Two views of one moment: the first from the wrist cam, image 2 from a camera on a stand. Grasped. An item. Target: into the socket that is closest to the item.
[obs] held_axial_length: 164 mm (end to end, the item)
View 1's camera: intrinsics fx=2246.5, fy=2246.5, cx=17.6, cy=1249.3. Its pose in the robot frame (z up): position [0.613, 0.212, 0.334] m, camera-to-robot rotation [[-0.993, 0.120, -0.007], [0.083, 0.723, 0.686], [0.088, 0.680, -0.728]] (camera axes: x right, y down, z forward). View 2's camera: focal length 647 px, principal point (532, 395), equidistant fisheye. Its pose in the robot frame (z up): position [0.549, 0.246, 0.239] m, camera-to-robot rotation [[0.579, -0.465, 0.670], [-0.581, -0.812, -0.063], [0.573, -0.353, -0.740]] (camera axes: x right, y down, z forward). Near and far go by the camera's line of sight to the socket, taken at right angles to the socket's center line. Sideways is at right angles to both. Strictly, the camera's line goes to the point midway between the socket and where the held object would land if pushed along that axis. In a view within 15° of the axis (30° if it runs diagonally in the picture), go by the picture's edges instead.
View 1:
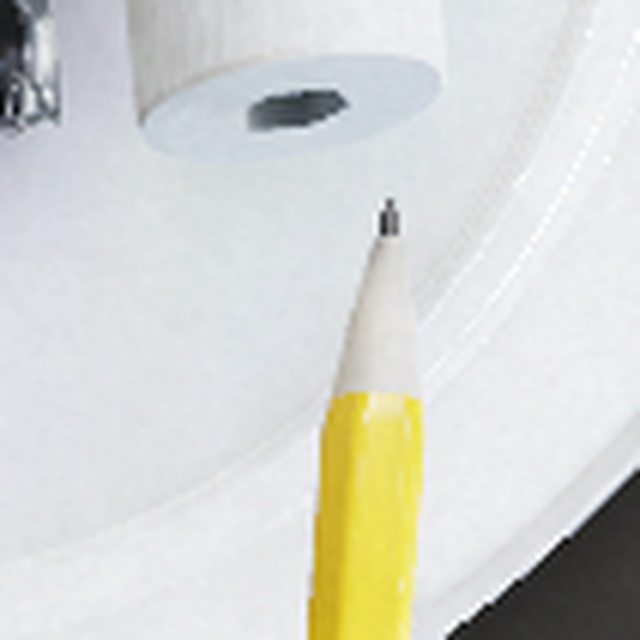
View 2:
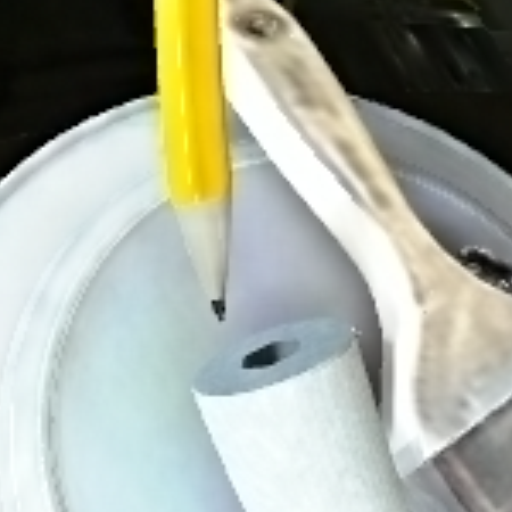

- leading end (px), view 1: (391, 198)
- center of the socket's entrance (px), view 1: (290, 111)
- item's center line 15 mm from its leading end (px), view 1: (373, 424)
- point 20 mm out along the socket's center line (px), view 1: (318, 408)
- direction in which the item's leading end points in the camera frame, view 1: [0.05, -0.98, -0.17]
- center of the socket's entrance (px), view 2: (270, 353)
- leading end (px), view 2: (221, 321)
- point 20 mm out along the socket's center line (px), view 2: (222, 197)
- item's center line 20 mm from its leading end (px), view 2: (196, 142)
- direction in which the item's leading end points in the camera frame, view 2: [0.07, 0.94, 0.34]
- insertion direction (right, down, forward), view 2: [0.16, 0.87, 0.47]
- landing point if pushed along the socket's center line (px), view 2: (241, 378)
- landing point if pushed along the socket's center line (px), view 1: (381, 87)
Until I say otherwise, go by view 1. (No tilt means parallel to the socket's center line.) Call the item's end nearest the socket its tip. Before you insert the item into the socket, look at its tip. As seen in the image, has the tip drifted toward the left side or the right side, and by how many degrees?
The right side, 10 degrees
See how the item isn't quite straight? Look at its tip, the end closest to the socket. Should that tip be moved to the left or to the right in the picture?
Left
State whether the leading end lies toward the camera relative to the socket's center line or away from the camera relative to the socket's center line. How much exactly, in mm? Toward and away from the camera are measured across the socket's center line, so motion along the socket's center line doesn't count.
1.4 mm toward
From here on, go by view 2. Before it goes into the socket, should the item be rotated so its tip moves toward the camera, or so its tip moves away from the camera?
It should be rotated so its tip moves away from the camera.
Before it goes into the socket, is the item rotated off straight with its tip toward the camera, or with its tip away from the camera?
It's rotated with its tip toward the camera.
